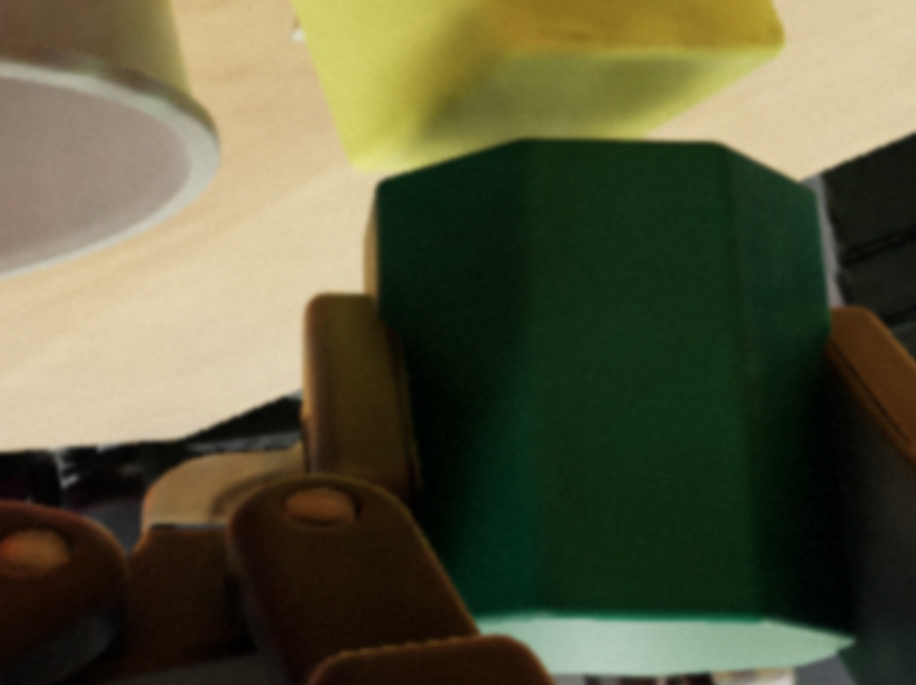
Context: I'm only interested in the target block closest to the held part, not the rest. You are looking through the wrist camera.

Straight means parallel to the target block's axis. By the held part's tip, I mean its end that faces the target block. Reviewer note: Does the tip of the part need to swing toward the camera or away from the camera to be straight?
The tip needs to swing 7° toward the camera.
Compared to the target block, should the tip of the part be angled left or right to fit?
Left.
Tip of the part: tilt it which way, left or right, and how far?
7° to the left
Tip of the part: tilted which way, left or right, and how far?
7° to the right
